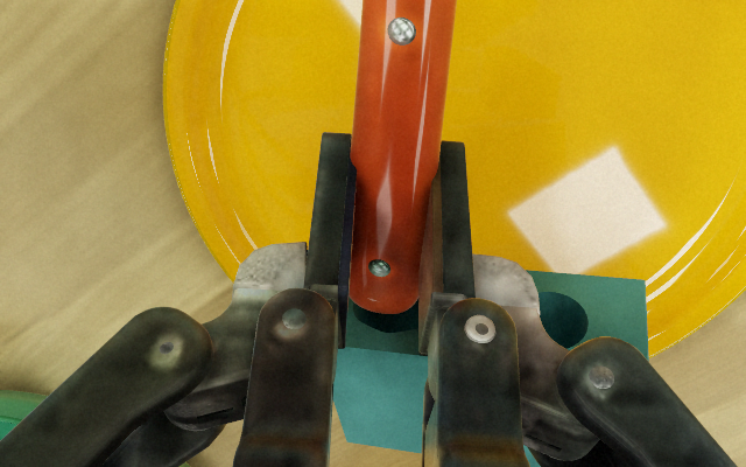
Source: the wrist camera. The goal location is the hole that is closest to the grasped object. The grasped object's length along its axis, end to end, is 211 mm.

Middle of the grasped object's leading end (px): [381, 304]
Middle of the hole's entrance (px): [394, 304]
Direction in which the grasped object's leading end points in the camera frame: [-0.05, 0.77, 0.63]
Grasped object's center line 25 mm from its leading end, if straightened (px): [365, 226]
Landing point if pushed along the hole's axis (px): [381, 306]
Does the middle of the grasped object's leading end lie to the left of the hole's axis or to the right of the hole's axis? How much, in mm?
3 mm left
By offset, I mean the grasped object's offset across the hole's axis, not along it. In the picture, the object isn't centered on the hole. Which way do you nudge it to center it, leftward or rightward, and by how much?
Rightward, 3 mm
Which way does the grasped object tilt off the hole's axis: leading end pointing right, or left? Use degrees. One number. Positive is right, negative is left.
-11
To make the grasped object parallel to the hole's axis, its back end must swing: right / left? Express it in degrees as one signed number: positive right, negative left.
-11
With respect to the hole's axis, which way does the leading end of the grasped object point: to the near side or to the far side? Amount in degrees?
5° to the near side
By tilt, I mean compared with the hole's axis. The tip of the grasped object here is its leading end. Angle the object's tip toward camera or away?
away
